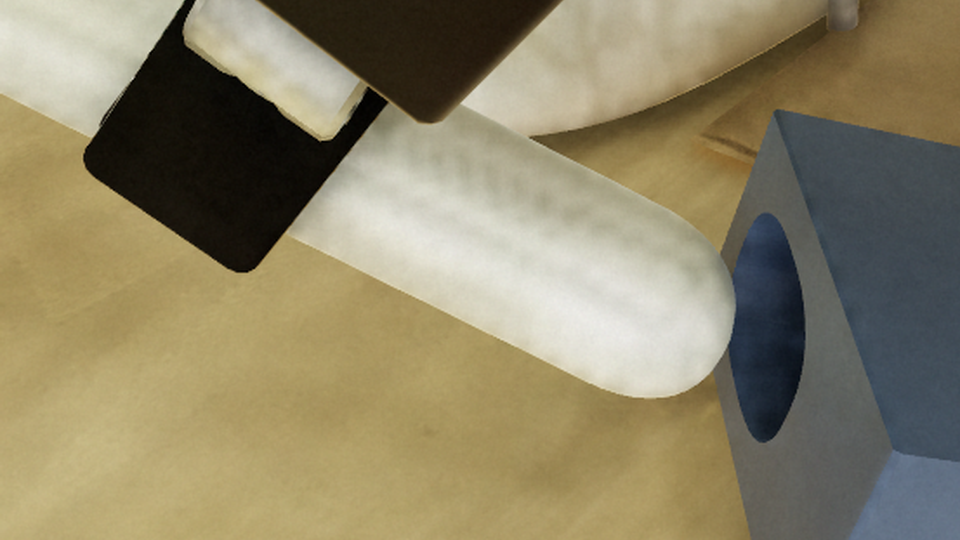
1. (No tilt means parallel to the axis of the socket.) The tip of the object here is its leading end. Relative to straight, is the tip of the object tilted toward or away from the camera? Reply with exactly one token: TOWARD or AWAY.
TOWARD
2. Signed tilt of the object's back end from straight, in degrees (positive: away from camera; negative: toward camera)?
+6°
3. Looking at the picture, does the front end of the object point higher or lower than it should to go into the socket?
lower
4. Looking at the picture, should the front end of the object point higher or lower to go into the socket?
higher
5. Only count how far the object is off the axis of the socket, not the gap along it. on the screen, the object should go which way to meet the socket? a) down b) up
b
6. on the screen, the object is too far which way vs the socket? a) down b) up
a
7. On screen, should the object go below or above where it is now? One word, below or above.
above
